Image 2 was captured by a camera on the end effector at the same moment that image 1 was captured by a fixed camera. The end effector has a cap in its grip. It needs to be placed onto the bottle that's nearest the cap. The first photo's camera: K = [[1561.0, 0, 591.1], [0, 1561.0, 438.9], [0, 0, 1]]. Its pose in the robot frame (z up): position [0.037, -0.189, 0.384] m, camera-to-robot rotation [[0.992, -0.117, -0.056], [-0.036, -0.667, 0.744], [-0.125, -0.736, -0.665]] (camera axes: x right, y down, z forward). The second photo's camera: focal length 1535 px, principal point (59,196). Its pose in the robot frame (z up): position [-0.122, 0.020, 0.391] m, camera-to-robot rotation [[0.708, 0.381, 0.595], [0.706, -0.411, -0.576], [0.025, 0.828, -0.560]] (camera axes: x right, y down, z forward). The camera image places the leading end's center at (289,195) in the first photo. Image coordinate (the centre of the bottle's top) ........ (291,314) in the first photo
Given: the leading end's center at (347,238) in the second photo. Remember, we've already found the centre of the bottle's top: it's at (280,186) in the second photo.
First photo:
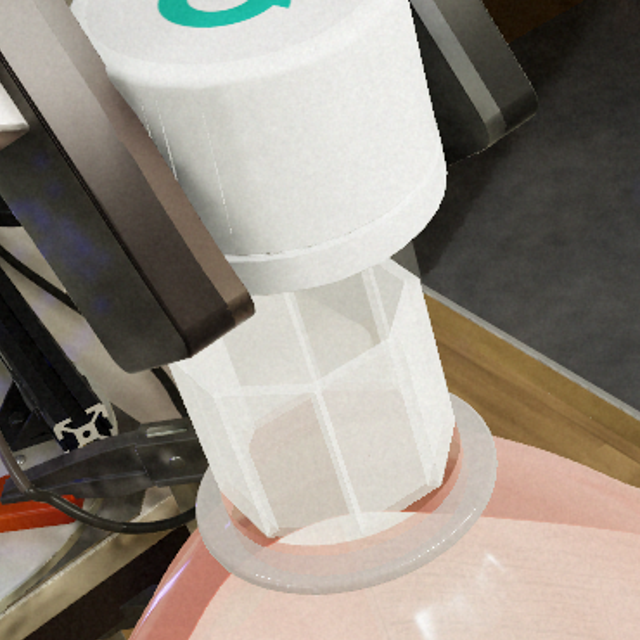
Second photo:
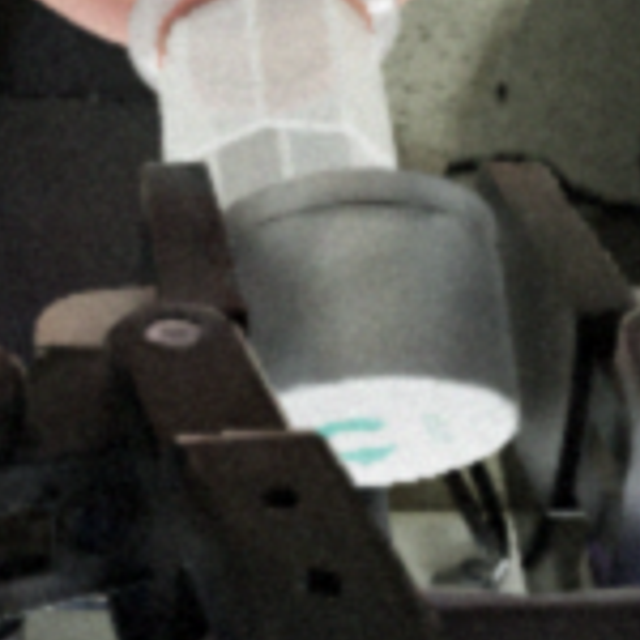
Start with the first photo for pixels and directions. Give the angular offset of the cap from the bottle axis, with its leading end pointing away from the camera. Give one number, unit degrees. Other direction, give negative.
4
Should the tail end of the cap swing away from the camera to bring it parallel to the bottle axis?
yes
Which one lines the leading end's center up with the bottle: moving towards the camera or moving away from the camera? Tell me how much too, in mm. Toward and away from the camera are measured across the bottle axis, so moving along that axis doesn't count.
6 mm towards
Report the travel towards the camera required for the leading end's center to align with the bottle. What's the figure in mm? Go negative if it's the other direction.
6
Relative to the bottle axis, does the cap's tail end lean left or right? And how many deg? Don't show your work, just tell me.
1 degree right
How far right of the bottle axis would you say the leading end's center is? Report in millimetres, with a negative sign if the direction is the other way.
3
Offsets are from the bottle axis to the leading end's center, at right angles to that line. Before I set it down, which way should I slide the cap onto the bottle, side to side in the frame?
Left
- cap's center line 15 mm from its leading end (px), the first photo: (253,65)
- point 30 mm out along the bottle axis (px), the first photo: (205,44)
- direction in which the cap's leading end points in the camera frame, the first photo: [0.09, 0.70, 0.71]
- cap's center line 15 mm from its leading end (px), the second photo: (361,365)
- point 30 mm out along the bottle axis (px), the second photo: (311,425)
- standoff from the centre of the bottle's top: 10 mm
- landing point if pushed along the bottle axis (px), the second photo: (336,166)
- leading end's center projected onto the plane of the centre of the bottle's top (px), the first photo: (312,273)
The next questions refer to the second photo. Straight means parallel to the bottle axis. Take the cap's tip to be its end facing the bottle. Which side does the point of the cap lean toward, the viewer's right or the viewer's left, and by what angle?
The viewer's right, 2°
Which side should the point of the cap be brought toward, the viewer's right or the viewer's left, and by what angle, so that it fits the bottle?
The viewer's left, 2°
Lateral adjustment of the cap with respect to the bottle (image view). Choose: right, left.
Left
